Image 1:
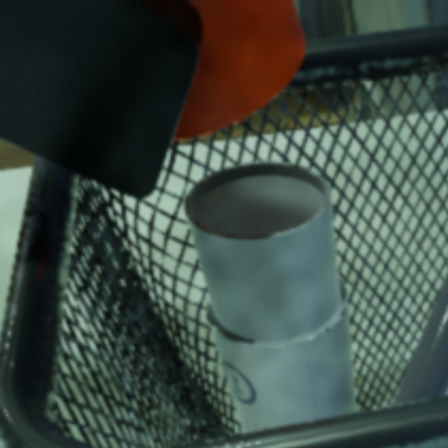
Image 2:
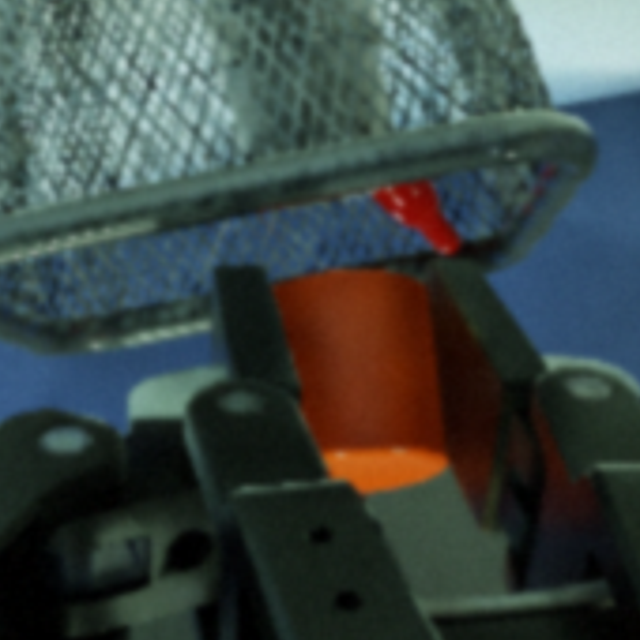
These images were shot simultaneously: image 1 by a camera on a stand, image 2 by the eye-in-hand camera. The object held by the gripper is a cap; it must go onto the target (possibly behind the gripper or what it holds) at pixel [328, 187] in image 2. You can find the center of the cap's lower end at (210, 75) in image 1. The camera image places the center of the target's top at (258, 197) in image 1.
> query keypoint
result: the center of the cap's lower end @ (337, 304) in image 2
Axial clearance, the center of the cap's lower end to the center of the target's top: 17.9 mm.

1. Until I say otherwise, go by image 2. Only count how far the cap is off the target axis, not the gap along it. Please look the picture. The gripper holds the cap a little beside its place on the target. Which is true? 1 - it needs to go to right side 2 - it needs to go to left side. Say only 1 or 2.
1
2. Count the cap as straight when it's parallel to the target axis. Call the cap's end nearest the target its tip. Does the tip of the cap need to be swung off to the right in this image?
No.
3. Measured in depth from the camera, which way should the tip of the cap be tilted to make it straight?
Toward the camera
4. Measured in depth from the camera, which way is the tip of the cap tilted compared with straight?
Away from the camera
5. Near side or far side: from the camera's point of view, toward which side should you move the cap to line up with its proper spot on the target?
Far side
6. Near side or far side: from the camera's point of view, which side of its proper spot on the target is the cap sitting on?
Near side
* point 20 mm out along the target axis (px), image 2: (355, 318)
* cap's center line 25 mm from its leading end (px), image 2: (354, 474)
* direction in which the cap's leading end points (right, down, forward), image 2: [-0.03, -0.95, 0.32]
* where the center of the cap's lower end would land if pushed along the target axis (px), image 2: (313, 185)
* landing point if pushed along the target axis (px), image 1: (239, 206)
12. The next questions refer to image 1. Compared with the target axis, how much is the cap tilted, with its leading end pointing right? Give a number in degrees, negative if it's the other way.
12.6
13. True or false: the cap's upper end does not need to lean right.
false
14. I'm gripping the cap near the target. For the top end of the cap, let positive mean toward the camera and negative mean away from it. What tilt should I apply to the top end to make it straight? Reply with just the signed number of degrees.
-5.0
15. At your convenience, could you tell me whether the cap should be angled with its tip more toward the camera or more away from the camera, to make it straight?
Toward
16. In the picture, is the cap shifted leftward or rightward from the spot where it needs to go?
It's shifted leftward.
